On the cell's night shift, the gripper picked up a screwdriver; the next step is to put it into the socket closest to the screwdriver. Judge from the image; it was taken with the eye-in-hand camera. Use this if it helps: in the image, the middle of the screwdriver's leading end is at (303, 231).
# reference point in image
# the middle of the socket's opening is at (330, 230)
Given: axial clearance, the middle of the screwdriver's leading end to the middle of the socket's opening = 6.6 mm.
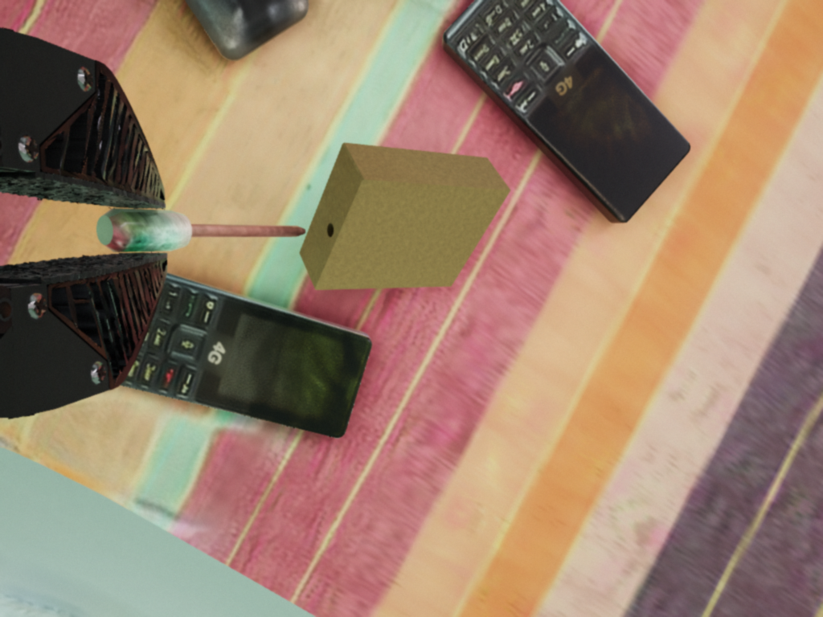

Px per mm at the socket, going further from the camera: 1.3
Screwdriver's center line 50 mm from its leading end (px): (185, 230)
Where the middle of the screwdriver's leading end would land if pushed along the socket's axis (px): (320, 231)
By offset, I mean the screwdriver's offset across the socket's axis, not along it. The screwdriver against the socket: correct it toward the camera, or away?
toward the camera
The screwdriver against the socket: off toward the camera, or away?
away
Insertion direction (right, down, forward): [0.83, -0.04, 0.55]
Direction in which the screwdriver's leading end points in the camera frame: [0.58, -0.09, 0.81]
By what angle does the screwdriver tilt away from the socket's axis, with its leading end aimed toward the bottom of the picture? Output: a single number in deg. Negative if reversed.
-1
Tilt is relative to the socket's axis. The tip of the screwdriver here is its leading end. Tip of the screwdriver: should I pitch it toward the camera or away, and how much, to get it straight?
Toward, 22°
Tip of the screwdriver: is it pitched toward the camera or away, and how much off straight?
Away, 22°
